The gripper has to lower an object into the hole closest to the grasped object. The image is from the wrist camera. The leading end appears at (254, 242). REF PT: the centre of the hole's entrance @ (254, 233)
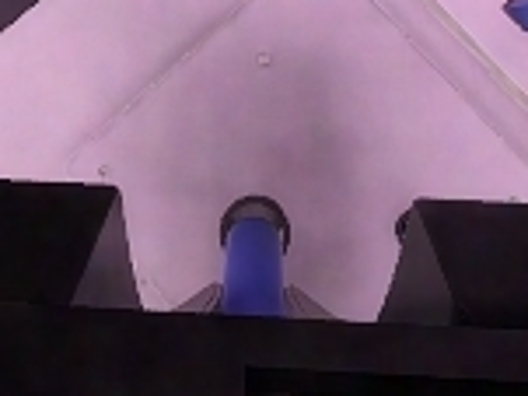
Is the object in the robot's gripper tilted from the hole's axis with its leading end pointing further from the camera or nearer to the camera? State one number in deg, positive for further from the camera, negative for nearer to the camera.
-11
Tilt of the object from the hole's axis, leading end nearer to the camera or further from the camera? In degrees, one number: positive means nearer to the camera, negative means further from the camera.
+11
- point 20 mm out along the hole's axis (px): (254, 254)
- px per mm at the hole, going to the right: 3.3
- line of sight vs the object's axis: 26 deg
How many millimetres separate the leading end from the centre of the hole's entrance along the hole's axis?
Can't tell exactly from this far: about 3 to 24 mm. A closer look would help.
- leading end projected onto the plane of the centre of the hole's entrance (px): (254, 233)
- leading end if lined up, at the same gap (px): (254, 243)
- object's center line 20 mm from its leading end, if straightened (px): (254, 266)
